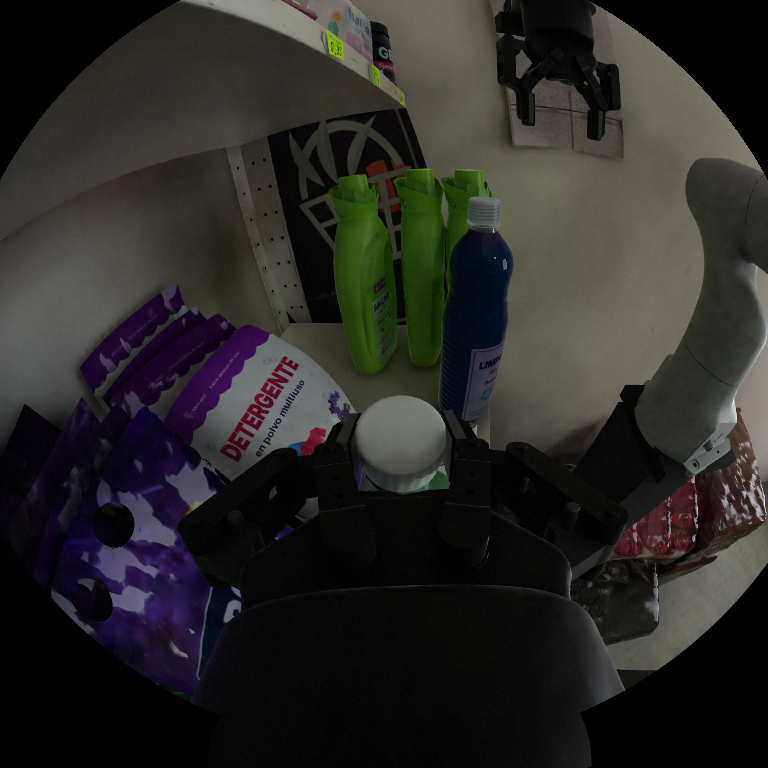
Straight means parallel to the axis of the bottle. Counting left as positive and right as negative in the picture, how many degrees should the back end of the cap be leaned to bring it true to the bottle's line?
2.2°

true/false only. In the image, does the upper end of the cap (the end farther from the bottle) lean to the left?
false

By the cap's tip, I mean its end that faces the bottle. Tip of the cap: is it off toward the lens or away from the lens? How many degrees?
Away from the lens, 13.4°

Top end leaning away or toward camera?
toward

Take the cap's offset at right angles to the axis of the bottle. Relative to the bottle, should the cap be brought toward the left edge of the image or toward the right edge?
It should be brought toward the left edge.
